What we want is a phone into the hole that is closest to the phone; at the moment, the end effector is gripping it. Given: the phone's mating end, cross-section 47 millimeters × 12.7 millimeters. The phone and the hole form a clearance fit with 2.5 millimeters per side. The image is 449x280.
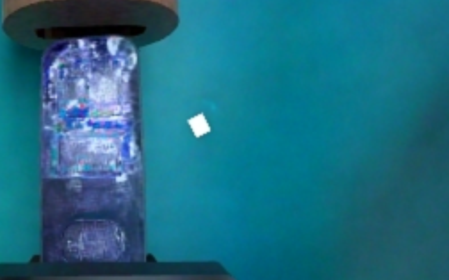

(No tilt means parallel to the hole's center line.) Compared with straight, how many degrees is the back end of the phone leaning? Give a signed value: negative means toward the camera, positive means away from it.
-6°
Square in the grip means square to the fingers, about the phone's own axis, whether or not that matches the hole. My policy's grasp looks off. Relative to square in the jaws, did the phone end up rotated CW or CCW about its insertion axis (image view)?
CCW
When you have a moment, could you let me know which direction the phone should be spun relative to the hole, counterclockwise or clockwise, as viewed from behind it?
Clockwise
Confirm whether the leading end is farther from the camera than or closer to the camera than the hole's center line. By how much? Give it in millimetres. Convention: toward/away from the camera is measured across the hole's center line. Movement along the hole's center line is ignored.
Hard to tell from this view: somewhere between 6.0 mm closer and 6.0 mm farther. A closer look or another angle would help.
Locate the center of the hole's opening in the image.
(90, 32)
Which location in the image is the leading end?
(89, 39)
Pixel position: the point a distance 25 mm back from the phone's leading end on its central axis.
(90, 90)
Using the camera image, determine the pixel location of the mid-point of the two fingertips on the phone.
(92, 264)
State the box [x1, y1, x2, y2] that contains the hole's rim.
[35, 25, 146, 38]
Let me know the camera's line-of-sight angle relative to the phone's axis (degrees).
68
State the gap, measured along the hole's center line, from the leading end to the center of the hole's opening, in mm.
2.8
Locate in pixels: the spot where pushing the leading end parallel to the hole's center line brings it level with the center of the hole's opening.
(89, 33)
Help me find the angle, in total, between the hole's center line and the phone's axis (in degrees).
6
